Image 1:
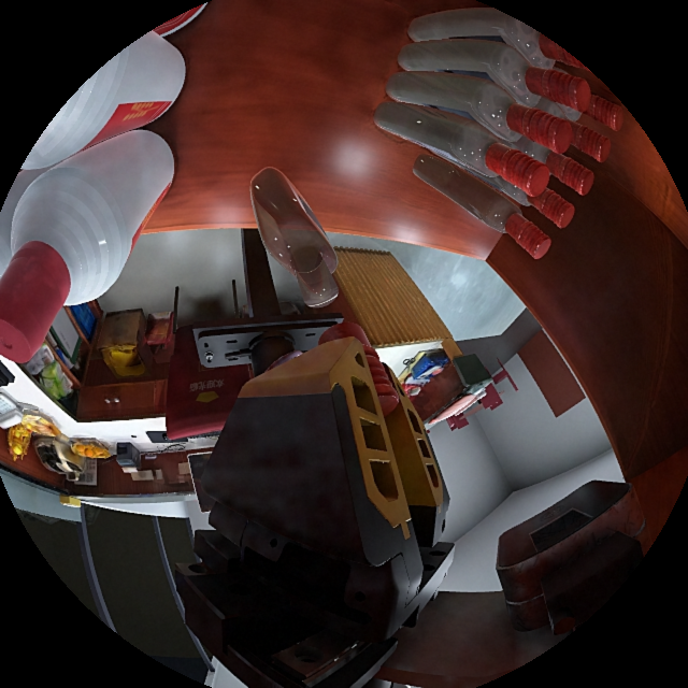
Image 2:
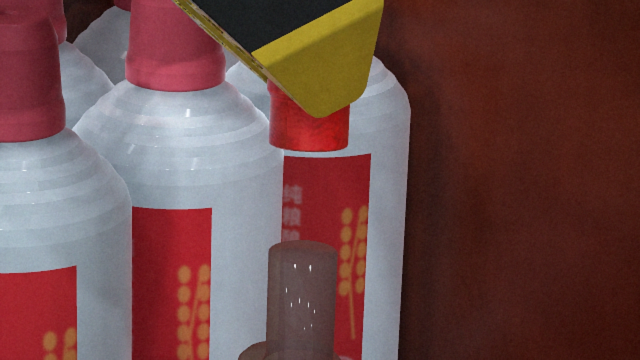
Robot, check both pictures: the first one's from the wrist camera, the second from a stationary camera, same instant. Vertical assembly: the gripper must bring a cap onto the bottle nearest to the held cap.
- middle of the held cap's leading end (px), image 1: (341, 339)
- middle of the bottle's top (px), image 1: (321, 294)
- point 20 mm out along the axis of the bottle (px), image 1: (333, 323)
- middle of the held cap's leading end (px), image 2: (308, 145)
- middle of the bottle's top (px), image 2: (303, 252)
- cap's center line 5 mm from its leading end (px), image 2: (309, 126)
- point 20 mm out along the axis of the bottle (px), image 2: (305, 181)
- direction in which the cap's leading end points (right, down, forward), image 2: [-0.04, 0.98, 0.19]
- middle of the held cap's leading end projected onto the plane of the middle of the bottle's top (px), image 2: (304, 251)
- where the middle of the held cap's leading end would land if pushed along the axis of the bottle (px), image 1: (321, 294)
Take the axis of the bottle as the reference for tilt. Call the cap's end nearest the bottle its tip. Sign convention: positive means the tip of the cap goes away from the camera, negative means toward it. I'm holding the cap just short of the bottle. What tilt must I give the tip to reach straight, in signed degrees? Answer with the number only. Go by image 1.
-8.1
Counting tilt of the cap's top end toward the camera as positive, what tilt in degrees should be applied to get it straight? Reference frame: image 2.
8.1°
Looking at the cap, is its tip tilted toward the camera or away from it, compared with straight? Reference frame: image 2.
toward
